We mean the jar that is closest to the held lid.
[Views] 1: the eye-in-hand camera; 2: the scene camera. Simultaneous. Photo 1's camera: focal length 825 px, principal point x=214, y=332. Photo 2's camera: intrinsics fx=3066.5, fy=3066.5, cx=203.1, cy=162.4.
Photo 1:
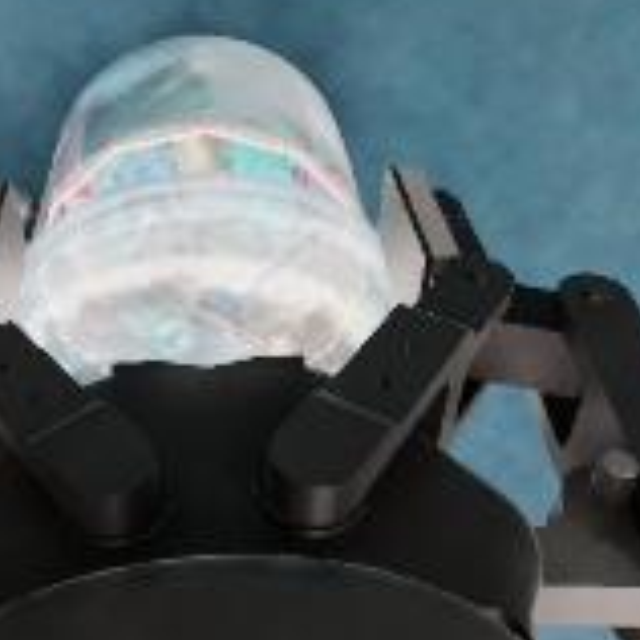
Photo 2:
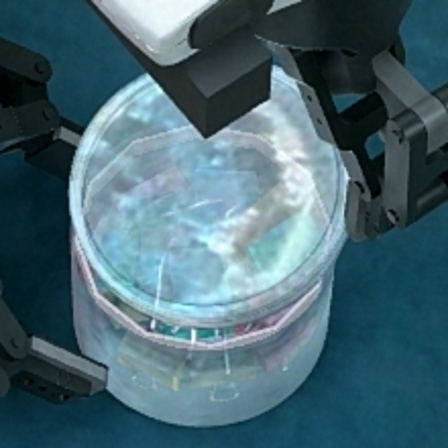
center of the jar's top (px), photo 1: x=202, y=282
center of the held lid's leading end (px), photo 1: x=205, y=323
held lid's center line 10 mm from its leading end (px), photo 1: x=207, y=354
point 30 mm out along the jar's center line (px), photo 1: x=203, y=350
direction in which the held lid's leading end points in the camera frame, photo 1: [-0.05, -0.77, 0.63]
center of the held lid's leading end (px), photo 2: x=214, y=196
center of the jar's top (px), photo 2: x=203, y=233
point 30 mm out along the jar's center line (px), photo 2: x=204, y=191
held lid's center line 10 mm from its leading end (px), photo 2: x=210, y=186
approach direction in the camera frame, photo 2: [-0.02, 0.51, 0.86]
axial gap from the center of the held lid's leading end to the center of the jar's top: 23.6 mm
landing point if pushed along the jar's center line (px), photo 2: x=212, y=229
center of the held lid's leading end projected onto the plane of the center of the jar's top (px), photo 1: x=204, y=271

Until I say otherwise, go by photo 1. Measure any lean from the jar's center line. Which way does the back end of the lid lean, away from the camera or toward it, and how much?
Away from the camera, 12 degrees.

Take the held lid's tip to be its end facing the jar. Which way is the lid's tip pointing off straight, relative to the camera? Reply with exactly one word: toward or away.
toward

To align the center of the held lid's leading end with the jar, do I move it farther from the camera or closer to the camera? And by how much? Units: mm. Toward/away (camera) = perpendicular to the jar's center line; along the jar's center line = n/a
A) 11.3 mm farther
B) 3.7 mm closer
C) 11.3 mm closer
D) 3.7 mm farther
D

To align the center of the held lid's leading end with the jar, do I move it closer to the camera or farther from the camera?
farther

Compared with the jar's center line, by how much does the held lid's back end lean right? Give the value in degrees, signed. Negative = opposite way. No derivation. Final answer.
1

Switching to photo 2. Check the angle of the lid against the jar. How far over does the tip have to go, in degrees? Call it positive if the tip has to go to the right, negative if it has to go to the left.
-8°
